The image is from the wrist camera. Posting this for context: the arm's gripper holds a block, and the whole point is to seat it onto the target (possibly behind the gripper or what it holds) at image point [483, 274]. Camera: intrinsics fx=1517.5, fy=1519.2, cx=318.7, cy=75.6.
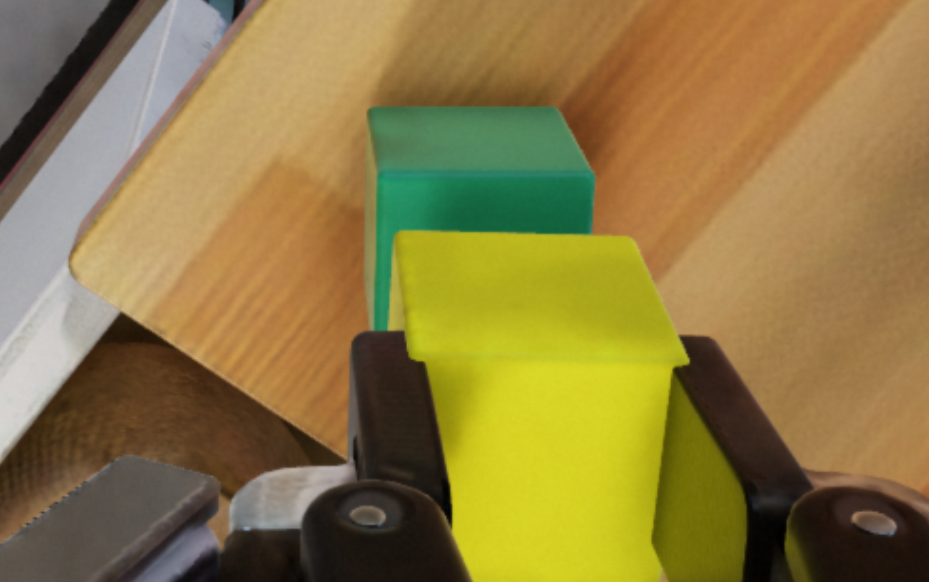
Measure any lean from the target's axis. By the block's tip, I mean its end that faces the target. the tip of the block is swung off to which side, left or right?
right

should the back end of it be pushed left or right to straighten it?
right

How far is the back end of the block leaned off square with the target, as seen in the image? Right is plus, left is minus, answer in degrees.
-2°

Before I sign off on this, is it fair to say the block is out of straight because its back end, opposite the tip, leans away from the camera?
Yes
